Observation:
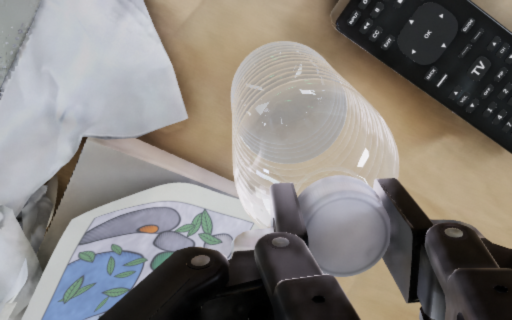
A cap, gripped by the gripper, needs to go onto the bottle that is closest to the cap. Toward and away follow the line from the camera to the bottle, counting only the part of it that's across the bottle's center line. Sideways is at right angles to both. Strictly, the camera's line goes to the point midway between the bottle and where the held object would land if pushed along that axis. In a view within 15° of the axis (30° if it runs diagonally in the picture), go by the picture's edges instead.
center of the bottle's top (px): [332, 209]
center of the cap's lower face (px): [336, 219]
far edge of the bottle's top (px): [347, 244]
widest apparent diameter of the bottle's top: 88 px
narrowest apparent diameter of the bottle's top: 79 px
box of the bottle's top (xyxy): [288, 168, 375, 248]
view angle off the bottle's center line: 26°
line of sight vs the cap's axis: 27°
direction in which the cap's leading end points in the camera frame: [-0.05, -0.31, 0.95]
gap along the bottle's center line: 8 mm
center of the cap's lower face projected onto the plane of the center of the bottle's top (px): [332, 208]
